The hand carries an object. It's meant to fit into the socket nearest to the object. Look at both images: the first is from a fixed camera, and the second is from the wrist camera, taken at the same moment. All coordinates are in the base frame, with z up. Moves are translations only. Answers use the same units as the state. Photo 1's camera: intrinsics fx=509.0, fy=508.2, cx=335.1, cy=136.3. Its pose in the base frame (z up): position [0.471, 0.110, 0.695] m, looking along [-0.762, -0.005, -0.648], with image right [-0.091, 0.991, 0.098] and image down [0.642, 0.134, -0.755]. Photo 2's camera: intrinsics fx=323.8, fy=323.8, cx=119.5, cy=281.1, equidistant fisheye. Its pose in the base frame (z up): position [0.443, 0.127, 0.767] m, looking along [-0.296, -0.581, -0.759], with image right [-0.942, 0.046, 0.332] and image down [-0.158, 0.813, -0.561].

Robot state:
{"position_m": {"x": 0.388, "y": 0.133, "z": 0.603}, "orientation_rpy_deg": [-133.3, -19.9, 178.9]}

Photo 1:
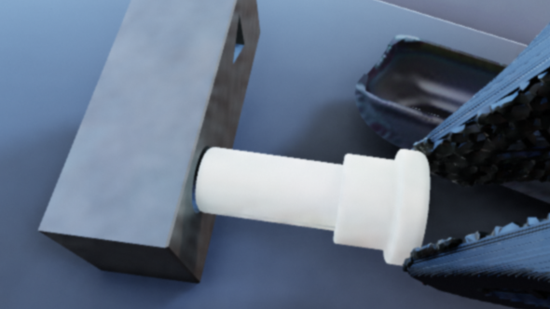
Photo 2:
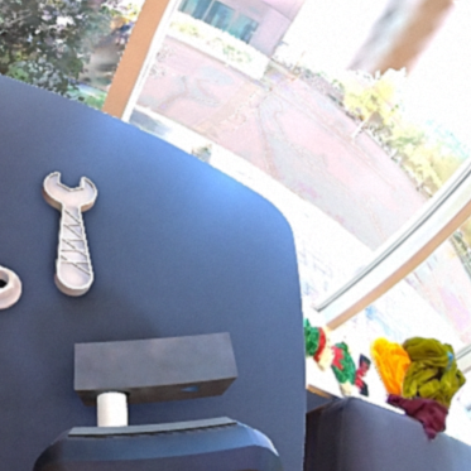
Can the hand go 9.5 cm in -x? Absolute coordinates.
{"x": 0.293, "y": 0.133, "z": 0.603}
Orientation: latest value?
[-133.3, -19.9, 178.9]
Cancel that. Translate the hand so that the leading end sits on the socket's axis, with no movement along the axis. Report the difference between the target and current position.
{"x": -0.004, "y": 0.000, "z": -0.004}
